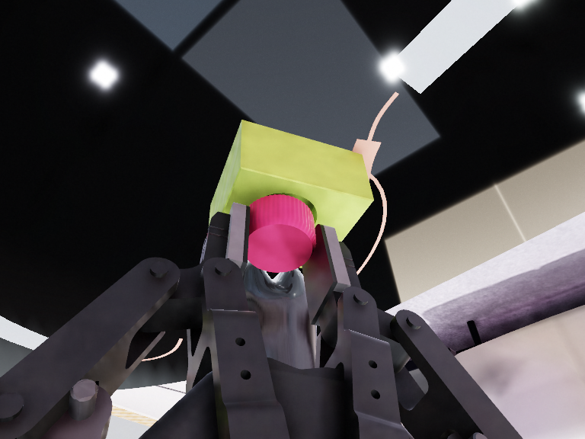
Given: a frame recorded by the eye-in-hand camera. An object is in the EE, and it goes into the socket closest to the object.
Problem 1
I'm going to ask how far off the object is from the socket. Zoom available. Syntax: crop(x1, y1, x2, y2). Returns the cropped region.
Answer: crop(210, 140, 360, 290)
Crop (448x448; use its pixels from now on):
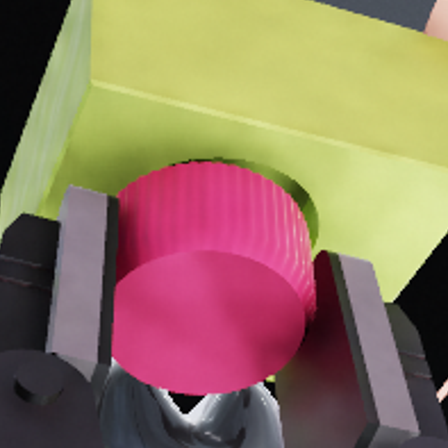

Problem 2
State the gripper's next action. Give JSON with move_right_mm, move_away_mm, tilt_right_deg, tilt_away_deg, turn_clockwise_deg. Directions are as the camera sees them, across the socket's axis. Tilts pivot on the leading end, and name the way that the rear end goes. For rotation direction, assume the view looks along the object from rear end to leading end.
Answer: {"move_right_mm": 1.6, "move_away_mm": 4.7, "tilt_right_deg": 1, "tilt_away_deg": 8, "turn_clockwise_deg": 0}

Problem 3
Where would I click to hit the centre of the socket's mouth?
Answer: (212, 232)

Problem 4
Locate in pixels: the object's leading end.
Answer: (202, 246)

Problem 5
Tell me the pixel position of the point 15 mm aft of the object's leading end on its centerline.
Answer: (203, 321)

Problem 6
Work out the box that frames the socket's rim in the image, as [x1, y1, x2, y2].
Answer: [105, 158, 318, 298]

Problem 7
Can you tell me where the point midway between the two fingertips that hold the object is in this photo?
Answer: (200, 302)

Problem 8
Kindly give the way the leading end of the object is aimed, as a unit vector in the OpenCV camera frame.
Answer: [-0.03, -0.66, 0.75]

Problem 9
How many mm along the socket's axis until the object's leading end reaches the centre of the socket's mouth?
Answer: 6.5 mm

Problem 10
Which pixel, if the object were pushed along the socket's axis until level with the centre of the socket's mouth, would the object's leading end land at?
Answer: (200, 212)

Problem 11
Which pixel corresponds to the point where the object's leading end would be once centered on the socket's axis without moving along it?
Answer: (214, 266)
